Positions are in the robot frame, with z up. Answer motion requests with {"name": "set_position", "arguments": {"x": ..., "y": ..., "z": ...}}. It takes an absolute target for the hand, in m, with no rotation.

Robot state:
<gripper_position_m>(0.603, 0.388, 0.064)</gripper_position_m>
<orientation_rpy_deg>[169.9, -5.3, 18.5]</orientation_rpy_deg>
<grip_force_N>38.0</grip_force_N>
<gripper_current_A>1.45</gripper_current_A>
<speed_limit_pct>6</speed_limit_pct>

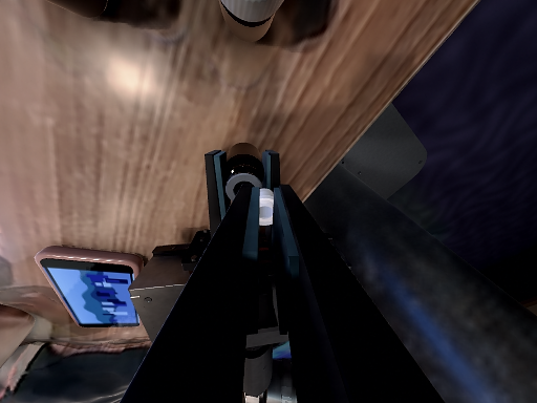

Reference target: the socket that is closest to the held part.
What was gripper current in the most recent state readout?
1.45 A
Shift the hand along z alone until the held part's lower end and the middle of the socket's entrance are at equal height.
{"name": "set_position", "arguments": {"x": 0.603, "y": 0.388, "z": 0.061}}
